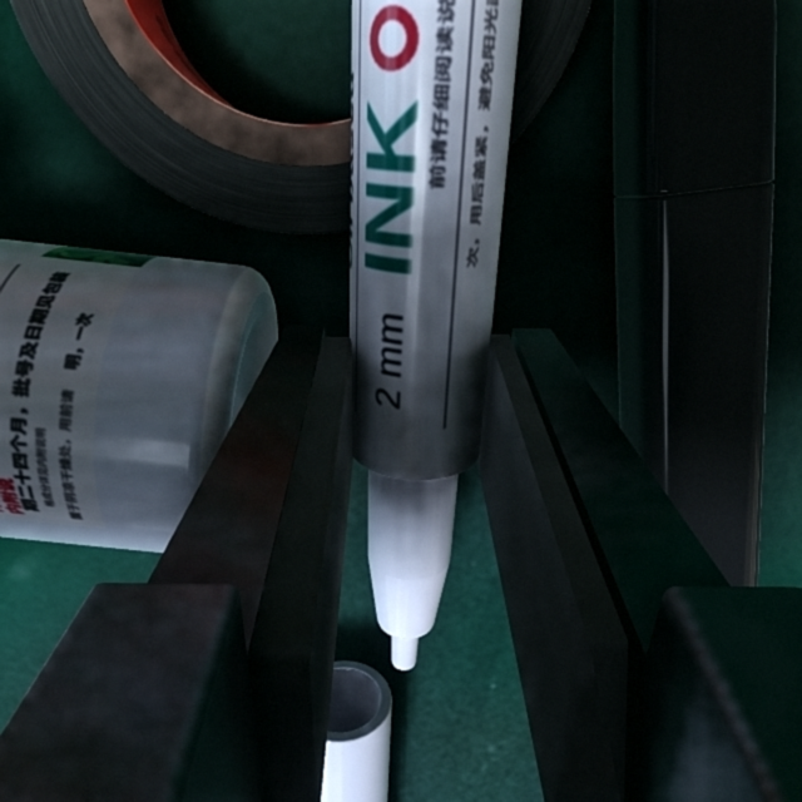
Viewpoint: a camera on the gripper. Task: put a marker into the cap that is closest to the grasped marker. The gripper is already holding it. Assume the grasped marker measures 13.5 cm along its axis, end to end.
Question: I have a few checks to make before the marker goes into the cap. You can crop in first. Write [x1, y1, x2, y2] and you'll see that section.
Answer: [120, 332, 590, 802]
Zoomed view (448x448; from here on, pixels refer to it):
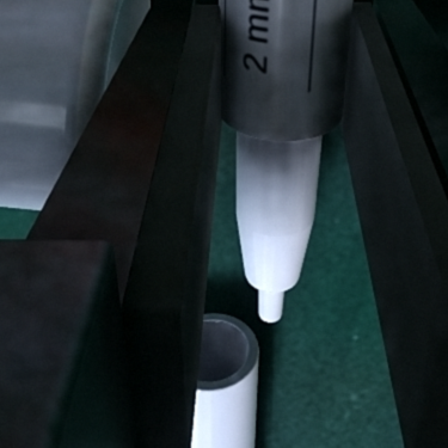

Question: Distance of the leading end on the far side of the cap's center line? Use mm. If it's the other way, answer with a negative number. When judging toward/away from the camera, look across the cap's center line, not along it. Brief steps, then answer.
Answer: Leading end at x=270, y=319, cap at x=211, y=349
Gap along the axis ≈ 12.7 mm
Pushed straight in, it lands at x=267, y=383
Its miss has a component of 34.4 px nearer to the camera
Scale that way ≈ 5.64 px/mm
Offset = 34.4 / 5.64 = 6.1 mm
Answer: -6.1

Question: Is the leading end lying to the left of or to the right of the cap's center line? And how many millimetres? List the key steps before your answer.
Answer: Leading end at x=270, y=319, cap at x=211, y=349
Gap along the axis ≈ 12.7 mm
Pushed straight in, it lands at x=267, y=383
Its miss has a component of 56.6 px to the right
Scale that way ≈ 6.65 px/mm
Offset = 56.6 / 6.65 = 8.5 mm
Answer: Right, 8.5 mm

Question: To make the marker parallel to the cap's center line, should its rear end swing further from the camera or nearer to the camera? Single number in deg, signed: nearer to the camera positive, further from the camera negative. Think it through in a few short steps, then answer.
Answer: If it were straight, the marker would be seen about 43° from end-on
It's seen about 46° from end-on
Its rear end leans 46 - 43 = 3° further from the camera, so its leading end points nearer to the camera
Answer: 3

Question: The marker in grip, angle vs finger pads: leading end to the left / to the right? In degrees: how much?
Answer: Left, 1 degree
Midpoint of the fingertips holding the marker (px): x=282, y=59
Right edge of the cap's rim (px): x=247, y=349
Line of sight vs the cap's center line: 41 degrees
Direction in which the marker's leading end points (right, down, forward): [-0.04, 0.92, 0.39]
